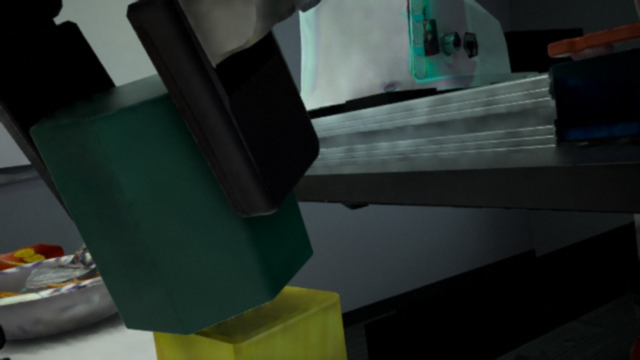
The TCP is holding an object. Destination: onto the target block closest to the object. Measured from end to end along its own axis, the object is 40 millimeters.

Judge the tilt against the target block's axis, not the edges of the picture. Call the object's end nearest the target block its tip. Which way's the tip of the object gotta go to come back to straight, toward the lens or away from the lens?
Toward
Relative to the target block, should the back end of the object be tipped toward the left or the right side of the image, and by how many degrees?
Toward the right side, 11 degrees
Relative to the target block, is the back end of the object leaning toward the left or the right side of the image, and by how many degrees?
Toward the left side, 11 degrees
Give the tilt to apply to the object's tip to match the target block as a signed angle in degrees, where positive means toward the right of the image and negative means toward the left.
-11°
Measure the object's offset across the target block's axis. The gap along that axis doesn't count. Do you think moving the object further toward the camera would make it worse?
Yes
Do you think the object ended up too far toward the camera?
Yes
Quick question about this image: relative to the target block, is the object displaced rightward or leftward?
It's displaced leftward.
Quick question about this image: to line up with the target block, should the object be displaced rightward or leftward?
It should be displaced rightward.
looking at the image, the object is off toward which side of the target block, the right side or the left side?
the left side
